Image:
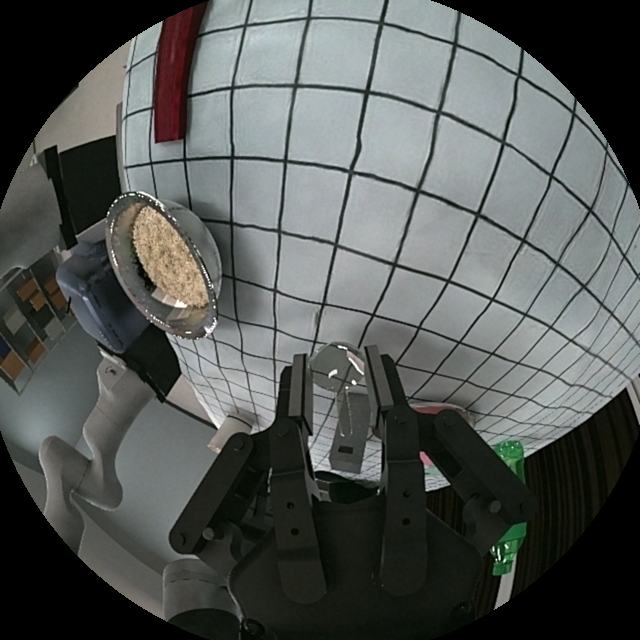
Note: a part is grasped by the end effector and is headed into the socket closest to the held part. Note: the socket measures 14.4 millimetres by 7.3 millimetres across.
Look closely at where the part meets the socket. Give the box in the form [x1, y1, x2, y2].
[300, 390, 400, 490]
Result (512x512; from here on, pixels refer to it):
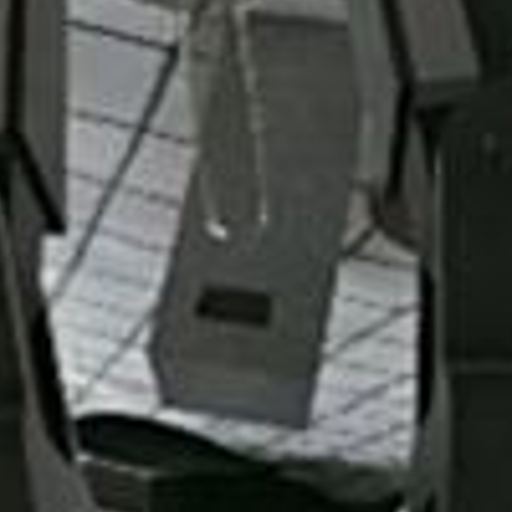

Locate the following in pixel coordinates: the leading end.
[239, 230]

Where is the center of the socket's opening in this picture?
[234, 305]

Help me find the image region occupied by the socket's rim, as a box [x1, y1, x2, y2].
[194, 283, 271, 328]

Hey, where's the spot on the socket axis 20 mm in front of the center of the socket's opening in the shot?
[232, 272]

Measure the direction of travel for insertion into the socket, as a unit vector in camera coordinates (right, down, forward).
[0.11, 0.75, 0.65]

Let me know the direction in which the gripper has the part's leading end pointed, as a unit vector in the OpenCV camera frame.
[0.14, 0.74, 0.66]

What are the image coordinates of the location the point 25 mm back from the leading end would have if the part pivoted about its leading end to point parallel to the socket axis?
[236, 176]

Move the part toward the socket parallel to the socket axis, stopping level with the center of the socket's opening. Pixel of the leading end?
[240, 257]

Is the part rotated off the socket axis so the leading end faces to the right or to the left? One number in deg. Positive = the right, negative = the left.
1

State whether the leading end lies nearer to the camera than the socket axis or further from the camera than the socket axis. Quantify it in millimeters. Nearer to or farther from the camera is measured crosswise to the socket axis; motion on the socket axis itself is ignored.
further, 9.8 mm

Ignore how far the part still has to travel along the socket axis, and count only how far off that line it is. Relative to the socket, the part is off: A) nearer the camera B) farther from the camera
B

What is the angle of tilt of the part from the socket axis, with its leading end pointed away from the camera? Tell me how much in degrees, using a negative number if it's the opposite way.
1

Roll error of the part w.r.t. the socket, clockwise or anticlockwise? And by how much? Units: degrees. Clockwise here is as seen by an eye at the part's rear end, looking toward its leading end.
anticlockwise, 19 degrees

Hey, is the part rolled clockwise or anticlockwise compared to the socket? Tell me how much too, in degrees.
anticlockwise, 19 degrees

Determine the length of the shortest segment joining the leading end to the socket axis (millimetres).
10.0 mm
